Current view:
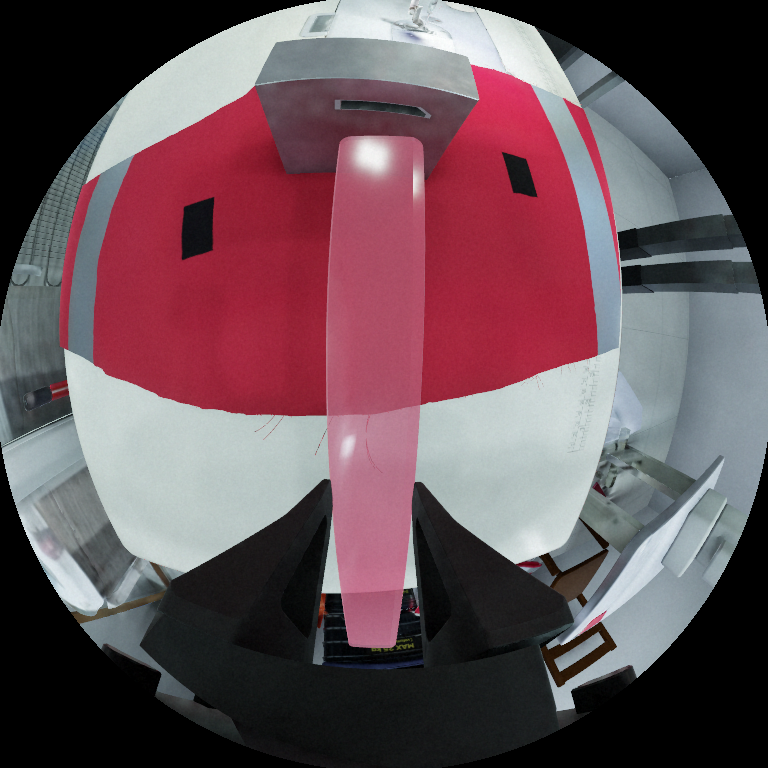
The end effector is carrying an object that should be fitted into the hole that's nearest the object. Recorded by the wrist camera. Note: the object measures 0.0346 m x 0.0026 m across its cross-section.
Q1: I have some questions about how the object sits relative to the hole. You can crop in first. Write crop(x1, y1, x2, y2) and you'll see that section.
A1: crop(190, 40, 570, 420)
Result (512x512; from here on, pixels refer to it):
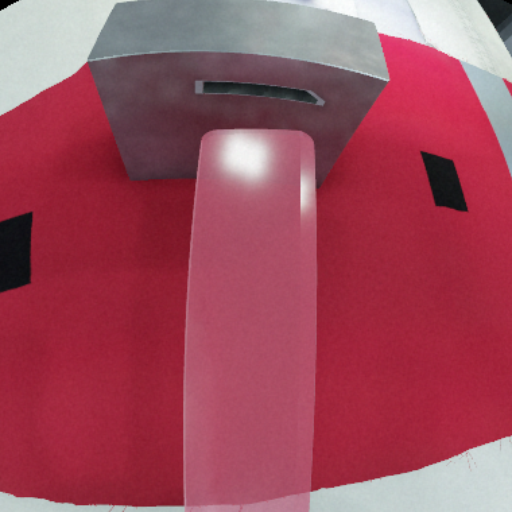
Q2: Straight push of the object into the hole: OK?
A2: No. Roll the object 8.1 deg clockwise, as seen from its back end. Shift the object 0.32 cm toward the viewer. Then push it straight in.
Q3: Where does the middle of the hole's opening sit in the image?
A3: x=261, y=90
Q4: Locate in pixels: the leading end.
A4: x=258, y=131
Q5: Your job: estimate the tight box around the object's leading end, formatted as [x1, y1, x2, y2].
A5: [206, 128, 308, 136]
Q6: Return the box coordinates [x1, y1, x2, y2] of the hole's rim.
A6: [202, 81, 317, 103]
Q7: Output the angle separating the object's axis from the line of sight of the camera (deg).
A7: 47.4 deg
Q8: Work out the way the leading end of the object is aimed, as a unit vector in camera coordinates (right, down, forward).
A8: [0.03, -0.98, -0.18]
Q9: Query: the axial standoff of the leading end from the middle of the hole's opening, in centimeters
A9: 1.83 cm
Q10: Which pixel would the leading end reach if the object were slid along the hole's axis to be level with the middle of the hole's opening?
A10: x=259, y=96
